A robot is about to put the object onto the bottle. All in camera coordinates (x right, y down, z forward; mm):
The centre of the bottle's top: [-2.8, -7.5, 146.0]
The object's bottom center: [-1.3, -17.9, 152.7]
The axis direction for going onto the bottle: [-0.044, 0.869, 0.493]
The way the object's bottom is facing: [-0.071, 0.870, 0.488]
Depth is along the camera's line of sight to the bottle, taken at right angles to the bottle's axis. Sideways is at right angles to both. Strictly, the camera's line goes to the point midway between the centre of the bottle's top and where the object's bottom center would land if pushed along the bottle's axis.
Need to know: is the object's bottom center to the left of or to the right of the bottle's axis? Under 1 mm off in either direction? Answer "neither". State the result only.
right

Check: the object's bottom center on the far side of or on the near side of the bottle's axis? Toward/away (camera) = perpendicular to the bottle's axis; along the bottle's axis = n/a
far side

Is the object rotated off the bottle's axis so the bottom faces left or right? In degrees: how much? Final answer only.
1.6° left

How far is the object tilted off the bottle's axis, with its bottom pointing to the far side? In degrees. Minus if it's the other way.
-0.3
